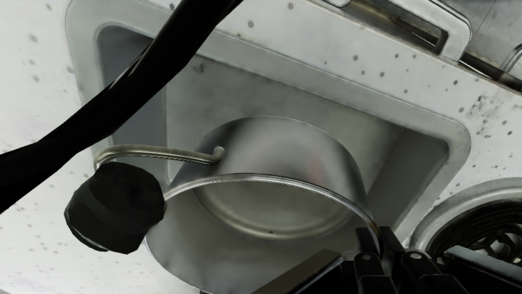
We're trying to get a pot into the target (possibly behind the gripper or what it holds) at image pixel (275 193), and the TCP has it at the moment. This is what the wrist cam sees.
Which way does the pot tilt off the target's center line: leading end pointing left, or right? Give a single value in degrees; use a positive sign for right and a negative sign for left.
0
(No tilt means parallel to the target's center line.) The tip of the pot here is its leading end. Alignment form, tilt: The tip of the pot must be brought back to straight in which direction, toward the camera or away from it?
The tip must be brought back 9° away from the camera.
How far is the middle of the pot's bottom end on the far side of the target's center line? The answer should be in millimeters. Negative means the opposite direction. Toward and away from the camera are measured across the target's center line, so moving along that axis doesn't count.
-18
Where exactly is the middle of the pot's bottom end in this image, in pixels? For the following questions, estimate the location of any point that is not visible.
[278, 186]
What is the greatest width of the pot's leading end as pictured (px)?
151 px
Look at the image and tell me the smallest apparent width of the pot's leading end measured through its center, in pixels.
109 px
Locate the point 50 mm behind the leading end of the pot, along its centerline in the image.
[270, 244]
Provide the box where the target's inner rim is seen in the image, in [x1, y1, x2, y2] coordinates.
[92, 16, 458, 276]
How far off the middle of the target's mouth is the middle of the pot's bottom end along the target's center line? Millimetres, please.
14 mm
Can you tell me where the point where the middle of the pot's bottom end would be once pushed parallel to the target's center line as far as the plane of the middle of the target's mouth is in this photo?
[279, 175]
